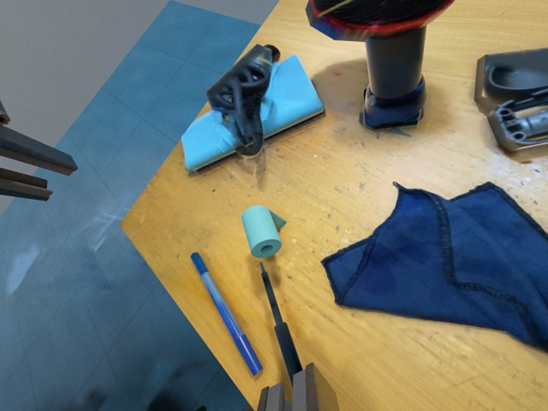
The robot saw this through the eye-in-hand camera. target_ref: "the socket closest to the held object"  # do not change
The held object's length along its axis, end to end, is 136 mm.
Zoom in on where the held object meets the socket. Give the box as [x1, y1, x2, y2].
[230, 210, 330, 310]
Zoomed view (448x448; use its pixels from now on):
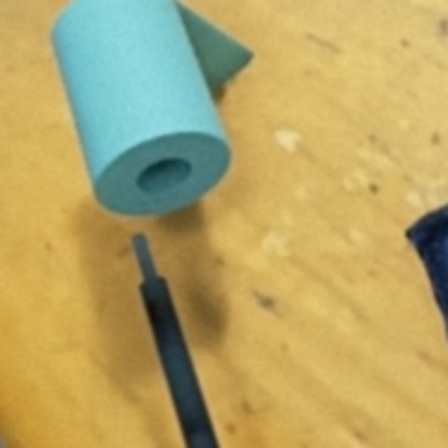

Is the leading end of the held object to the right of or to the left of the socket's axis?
left

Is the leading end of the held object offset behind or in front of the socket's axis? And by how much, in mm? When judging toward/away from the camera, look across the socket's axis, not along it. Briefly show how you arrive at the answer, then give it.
Leading end at (137, 237), socket at (163, 175)
Gap along the axis ≈ 4.0 mm
Pushed straight in, it lands at (131, 216)
Its miss has a component of 28.6 px away from the viewer
Scale that way ≈ 3.16 px/mm
Offset = 28.6 / 3.16 = 9.1 mm
So: 9.1 mm behind

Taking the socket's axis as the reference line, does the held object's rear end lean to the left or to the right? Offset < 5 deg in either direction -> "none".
none

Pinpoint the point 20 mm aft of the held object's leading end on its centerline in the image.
(172, 344)

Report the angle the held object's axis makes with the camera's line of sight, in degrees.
58

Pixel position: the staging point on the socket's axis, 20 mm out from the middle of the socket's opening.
(200, 284)

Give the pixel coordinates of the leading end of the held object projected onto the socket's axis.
(170, 196)
